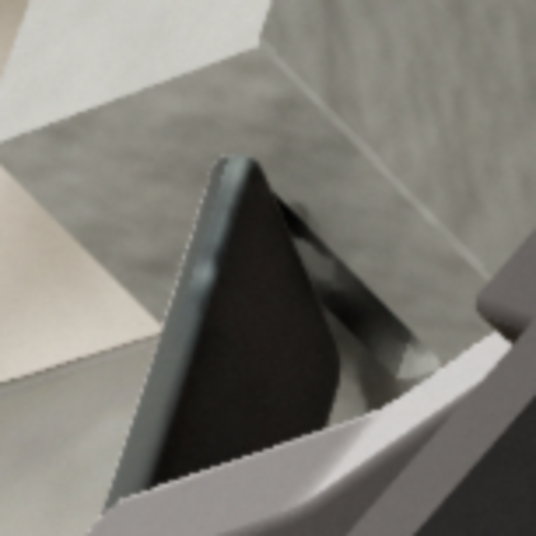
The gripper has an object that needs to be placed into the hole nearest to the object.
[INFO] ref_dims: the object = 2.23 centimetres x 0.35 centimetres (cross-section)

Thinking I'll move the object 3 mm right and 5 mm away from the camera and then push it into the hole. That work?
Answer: Not yet. Tilt the object's tail end 5° away from the camera, pivoting on its leading end. Turn it 19° counterclockwise, as seen from its tail end. Then make that move, and slide it straight in.
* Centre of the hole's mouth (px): (326, 276)
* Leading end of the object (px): (283, 252)
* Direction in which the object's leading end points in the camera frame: [0.29, -0.72, 0.63]
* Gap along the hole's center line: 3 mm
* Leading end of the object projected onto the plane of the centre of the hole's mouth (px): (293, 223)
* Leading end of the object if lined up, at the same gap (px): (316, 304)
